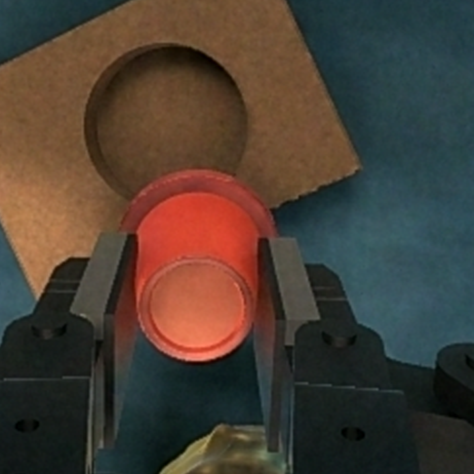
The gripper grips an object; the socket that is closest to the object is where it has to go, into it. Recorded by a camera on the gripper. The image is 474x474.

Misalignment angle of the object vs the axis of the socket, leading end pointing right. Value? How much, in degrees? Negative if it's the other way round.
-8
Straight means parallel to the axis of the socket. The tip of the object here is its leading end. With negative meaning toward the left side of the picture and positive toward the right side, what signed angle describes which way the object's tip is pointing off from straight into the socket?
-8°
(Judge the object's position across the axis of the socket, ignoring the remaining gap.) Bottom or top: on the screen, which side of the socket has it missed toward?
bottom
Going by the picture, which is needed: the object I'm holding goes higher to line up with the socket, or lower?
higher
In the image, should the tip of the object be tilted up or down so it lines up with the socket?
down
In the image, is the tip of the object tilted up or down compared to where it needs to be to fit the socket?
up
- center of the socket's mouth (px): x=164, y=127
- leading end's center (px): x=197, y=245
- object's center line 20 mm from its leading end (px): x=196, y=284
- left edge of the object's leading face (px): x=117, y=248
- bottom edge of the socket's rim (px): x=165, y=210
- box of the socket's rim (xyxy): [83, 42, 248, 209]
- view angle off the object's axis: 21 degrees
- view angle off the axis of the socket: 11 degrees
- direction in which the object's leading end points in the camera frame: [-0.02, -0.25, 0.97]
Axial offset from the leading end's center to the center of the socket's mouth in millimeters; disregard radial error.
Unclear from nearly end-on: probably 4 to 23 mm. A side view would settle it.
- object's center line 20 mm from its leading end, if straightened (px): x=181, y=264
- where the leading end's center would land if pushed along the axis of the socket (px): x=202, y=240
